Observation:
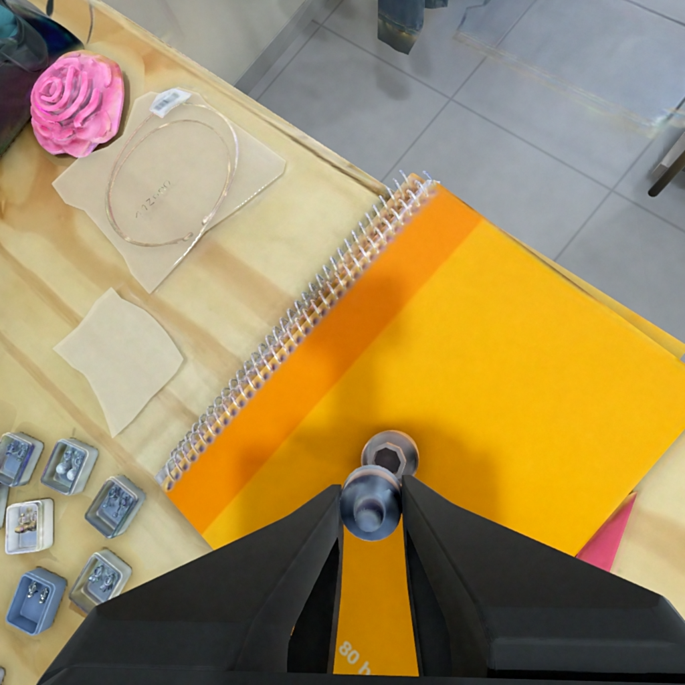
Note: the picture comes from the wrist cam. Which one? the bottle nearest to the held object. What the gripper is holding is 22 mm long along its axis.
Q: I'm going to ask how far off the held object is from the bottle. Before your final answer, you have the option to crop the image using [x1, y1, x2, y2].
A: [280, 420, 440, 580]
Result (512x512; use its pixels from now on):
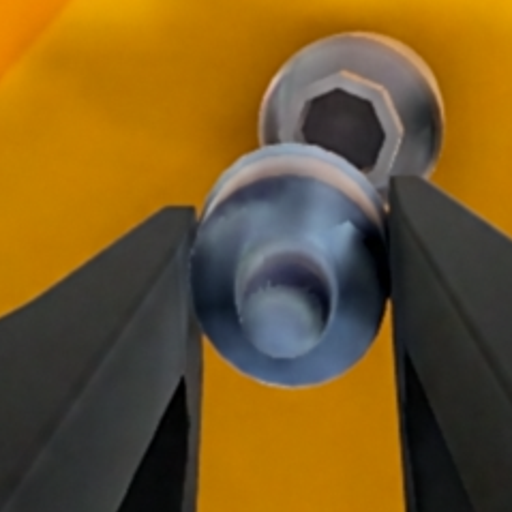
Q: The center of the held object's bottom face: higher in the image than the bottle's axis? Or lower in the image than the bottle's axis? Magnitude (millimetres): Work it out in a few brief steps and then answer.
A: Leading end at x=296, y=245, bottle at x=339, y=135
Gap along the axis ≈ 29.2 mm
Pushed straight on, it lands at x=328, y=203
Its miss has a component of 68.4 px toward the bottom of the picture
Scale that way ≈ 9.86 px/mm
Offset = 68.4 / 9.86 = 6.9 mm
Final answer: Lower, 6.9 mm
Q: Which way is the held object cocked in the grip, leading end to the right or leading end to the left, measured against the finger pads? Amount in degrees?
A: Right, 1°
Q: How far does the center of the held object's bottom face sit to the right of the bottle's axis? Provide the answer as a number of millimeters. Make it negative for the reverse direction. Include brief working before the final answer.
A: Leading end at x=296, y=245, bottle at x=339, y=135
Gap along the axis ≈ 29.2 mm
Pushed straight on, it lands at x=328, y=203
Its miss has a component of 11.9 px to the left
Scale that way ≈ 9.49 px/mm
Offset = 11.9 / 9.49 = 1.3 mm
Final answer: -1.3
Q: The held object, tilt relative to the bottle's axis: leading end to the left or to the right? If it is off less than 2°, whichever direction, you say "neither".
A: Left
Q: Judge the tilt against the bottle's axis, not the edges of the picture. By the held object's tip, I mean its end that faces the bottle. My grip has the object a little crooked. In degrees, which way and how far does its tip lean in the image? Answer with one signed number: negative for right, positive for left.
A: 5°
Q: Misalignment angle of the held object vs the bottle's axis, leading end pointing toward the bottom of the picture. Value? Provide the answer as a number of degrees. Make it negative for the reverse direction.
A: -4
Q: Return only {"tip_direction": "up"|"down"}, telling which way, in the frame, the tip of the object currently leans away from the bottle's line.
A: {"tip_direction": "up"}
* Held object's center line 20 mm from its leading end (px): x=286, y=308
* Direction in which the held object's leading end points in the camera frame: [0.10, 0.13, 0.99]
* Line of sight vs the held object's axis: 12°
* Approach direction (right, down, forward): [0.18, 0.19, 0.96]
